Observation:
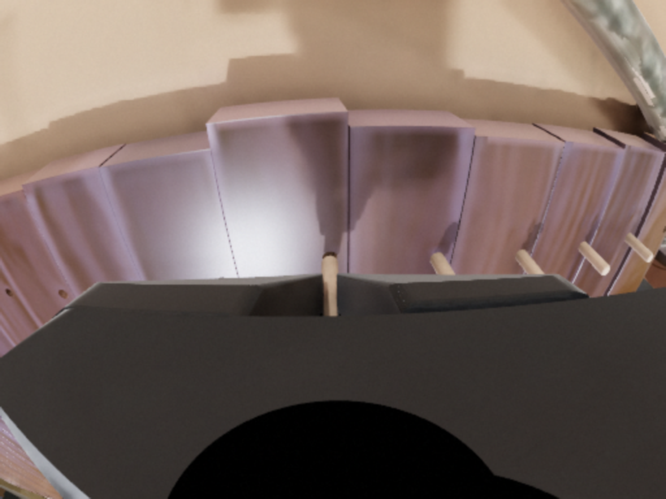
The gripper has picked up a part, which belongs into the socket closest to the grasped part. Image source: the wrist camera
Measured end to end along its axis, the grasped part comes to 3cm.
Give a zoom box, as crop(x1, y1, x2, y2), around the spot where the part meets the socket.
crop(260, 190, 400, 330)
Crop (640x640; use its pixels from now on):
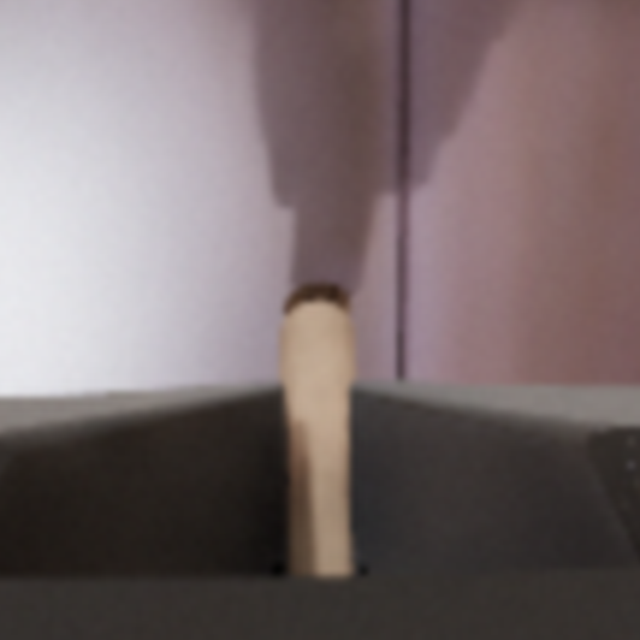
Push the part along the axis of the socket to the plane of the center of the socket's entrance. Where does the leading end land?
(313, 304)
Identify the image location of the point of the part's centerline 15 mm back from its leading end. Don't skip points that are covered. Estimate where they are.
(318, 475)
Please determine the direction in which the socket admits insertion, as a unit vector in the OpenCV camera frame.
[-0.11, -0.59, 0.80]
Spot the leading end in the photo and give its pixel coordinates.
(316, 323)
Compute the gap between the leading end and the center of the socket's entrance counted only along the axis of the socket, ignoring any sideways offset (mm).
2
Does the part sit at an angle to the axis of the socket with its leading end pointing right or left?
right
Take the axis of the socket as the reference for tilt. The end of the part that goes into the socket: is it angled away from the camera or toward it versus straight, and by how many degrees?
Toward the camera, 5°
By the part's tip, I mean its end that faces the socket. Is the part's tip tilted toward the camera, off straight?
Yes.
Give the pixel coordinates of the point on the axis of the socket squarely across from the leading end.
(321, 329)
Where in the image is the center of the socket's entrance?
(317, 310)
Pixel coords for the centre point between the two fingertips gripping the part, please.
(318, 476)
